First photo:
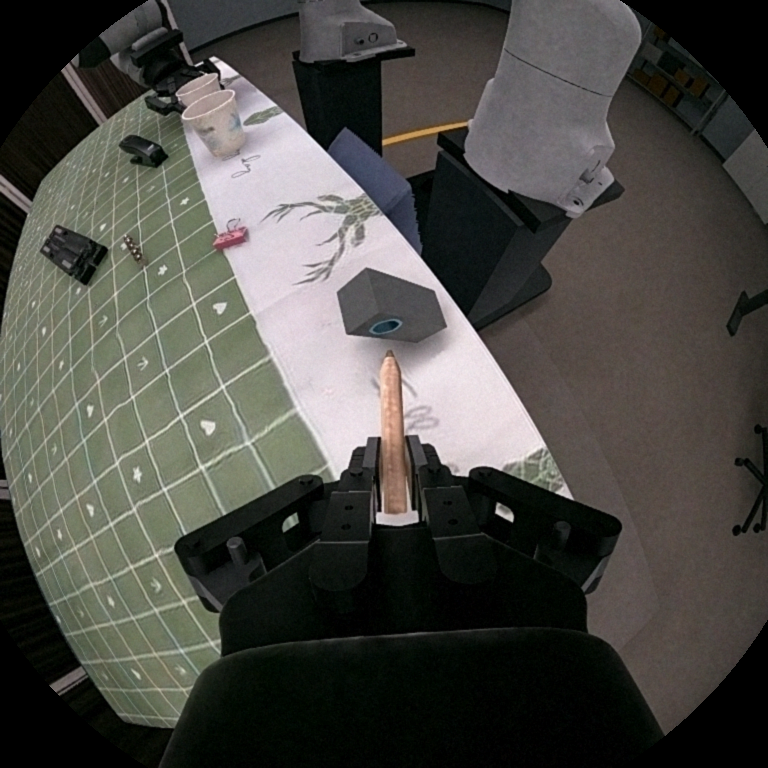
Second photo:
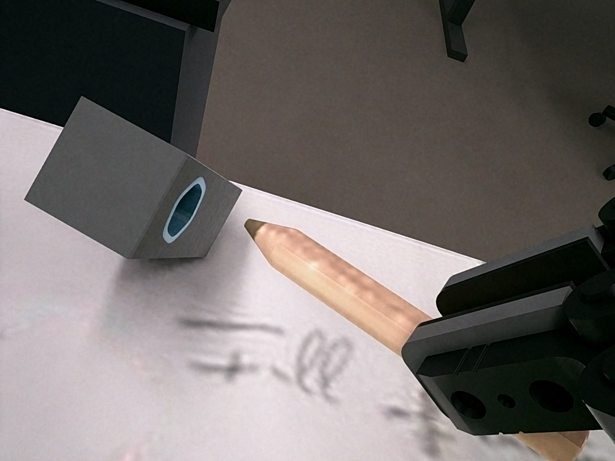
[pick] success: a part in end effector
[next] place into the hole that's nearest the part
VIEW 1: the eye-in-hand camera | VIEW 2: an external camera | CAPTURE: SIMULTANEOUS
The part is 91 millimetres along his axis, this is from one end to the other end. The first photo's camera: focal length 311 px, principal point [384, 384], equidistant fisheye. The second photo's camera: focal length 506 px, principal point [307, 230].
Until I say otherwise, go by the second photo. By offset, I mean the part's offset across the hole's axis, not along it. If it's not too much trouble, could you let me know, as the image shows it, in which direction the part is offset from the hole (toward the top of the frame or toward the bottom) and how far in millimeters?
Toward the top of the frame, 5.3 mm
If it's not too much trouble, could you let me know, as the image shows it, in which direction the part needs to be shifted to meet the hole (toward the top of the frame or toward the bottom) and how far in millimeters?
Toward the bottom of the frame, 5.3 mm
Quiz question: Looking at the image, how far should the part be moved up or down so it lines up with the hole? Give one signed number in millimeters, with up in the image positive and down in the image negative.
-5.3 mm
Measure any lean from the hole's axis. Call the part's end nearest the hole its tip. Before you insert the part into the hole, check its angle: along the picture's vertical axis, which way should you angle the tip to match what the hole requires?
Down
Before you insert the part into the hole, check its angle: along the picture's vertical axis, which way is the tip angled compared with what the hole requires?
Up
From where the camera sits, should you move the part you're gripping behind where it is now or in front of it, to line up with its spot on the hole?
Behind
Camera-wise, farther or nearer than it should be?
Nearer
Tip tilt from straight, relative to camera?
13.1° away from the camera.
